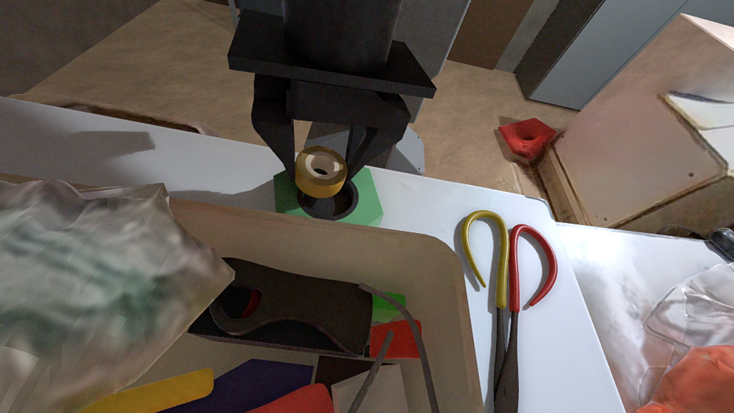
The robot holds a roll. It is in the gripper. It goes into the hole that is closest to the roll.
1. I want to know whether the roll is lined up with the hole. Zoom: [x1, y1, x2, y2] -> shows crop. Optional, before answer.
[260, 110, 400, 250]
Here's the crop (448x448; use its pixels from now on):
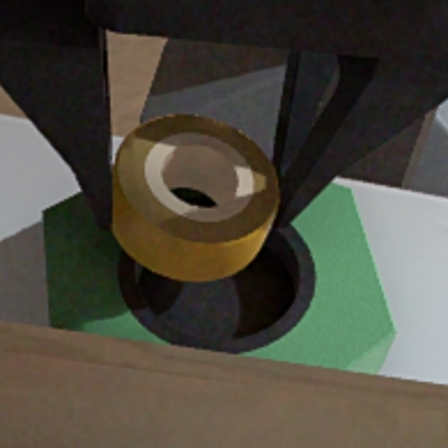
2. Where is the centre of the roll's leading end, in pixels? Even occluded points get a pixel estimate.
(187, 216)
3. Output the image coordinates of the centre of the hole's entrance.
(219, 270)
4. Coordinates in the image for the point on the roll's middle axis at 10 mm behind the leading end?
(194, 195)
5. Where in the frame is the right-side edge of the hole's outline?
(300, 274)
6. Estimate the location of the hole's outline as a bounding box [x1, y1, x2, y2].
[134, 206, 299, 340]
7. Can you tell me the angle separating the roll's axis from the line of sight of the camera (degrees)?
36°
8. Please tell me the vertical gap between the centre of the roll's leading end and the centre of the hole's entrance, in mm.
5.7 mm
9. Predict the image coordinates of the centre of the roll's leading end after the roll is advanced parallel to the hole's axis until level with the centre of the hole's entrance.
(187, 229)
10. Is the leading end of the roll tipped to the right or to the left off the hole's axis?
Left
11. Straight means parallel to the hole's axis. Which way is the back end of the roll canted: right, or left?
It's canted right.
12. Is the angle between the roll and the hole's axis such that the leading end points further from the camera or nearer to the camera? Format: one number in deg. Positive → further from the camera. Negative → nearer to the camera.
3
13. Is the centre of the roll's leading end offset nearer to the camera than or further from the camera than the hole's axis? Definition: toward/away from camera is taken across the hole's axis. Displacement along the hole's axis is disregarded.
Further
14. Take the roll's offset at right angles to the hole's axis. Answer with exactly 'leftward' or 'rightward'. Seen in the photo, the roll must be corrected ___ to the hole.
rightward
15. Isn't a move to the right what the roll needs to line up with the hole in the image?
Yes
